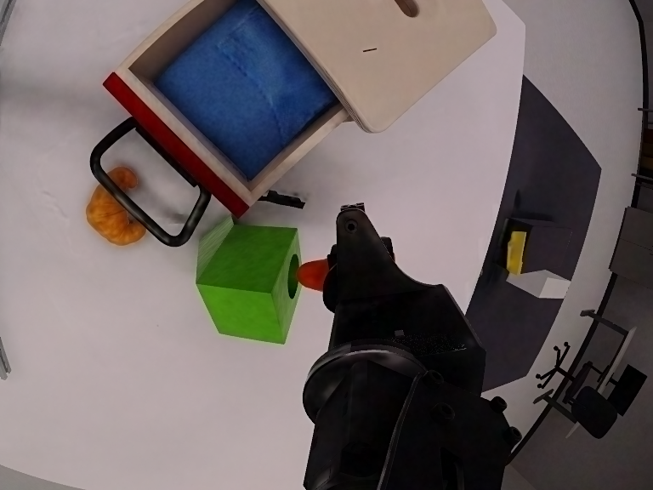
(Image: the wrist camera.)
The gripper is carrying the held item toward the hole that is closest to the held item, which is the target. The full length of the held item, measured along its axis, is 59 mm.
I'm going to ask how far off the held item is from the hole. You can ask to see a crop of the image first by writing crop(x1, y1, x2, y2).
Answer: crop(220, 210, 350, 340)
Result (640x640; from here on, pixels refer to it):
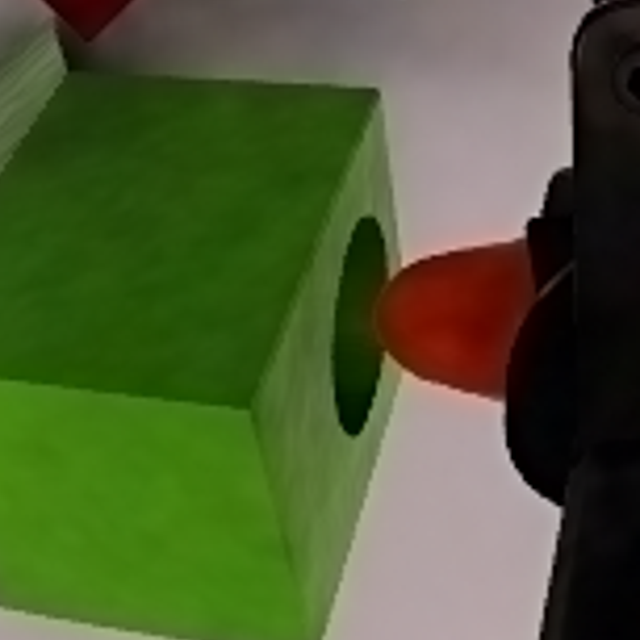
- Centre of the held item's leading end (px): [374, 313]
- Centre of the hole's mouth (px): [361, 326]
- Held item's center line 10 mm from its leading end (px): [453, 319]
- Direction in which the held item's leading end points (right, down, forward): [-0.99, -0.06, 0.12]
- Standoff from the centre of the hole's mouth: 7 mm
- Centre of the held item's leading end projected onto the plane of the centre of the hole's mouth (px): [318, 308]

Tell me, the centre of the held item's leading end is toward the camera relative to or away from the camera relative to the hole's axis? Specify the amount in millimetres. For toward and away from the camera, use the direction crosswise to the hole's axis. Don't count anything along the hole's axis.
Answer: Unclear from this view: probably between 31 mm toward and 20 mm toward. A closer look or another angle would help.

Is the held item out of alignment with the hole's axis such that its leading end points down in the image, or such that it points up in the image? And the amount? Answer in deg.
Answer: 1 deg down

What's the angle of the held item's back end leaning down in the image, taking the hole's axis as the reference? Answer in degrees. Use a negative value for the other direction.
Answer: -1

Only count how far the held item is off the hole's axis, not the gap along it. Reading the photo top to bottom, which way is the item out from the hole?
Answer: Toward the top

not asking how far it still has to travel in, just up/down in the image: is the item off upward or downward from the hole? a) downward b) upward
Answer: b
